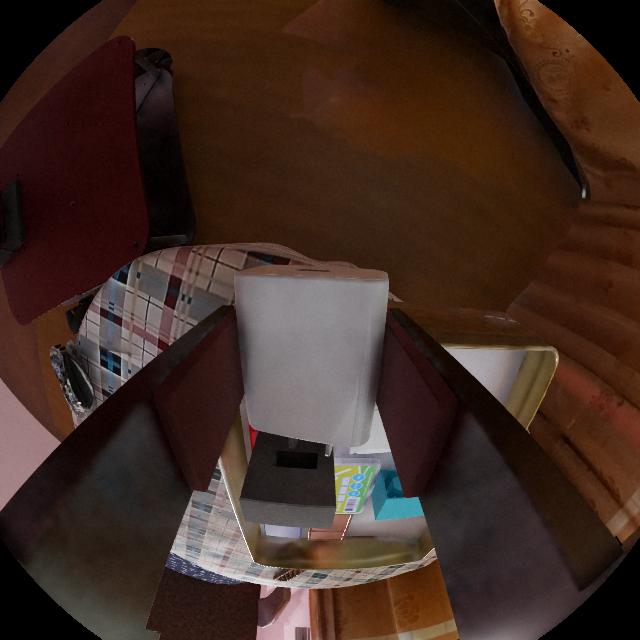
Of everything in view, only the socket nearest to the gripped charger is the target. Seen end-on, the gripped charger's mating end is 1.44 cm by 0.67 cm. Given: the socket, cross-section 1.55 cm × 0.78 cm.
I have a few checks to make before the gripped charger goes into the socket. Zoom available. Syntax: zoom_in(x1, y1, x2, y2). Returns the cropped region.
zoom_in(220, 310, 440, 530)
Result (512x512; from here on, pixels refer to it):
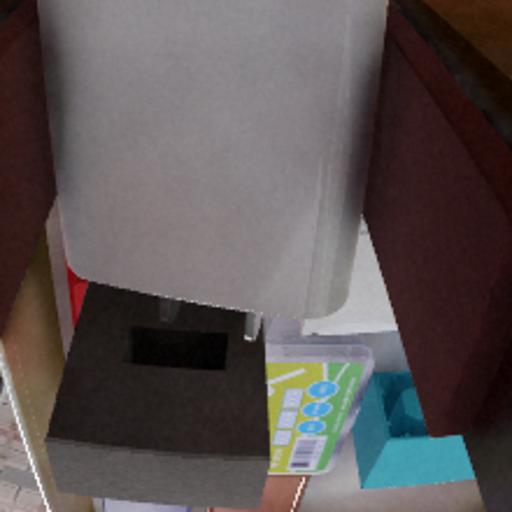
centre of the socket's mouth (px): (176, 348)
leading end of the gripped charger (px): (211, 326)
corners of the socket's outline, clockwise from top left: (128, 325), (228, 333), (228, 371), (121, 362)
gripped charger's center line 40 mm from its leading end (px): (212, 83)
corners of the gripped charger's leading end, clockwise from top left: (172, 305), (261, 323), (253, 348), (160, 328)
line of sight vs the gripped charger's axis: 44°
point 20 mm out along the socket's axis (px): (180, 249)
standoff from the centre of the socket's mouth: 3.2 mm
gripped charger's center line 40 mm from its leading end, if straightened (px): (231, 86)
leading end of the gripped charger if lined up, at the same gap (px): (177, 334)
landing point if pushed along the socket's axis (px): (210, 340)
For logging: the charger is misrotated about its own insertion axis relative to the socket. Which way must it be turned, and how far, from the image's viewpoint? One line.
counterclockwise 15 degrees
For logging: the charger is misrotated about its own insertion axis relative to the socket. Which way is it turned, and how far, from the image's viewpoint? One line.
clockwise 15 degrees
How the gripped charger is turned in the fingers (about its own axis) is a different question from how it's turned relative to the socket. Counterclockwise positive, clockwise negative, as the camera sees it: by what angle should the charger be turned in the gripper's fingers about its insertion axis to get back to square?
15°
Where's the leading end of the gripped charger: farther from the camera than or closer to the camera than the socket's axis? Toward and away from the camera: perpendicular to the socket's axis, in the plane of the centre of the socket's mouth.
farther
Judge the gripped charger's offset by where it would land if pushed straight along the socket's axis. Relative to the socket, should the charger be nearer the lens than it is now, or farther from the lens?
Nearer
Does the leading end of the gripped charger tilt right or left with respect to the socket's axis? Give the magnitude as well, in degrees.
right, 3°
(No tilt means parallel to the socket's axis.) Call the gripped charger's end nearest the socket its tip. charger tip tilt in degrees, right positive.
3
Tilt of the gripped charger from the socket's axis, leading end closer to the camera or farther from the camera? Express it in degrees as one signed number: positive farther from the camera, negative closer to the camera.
-1
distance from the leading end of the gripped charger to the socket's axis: 5.5 mm
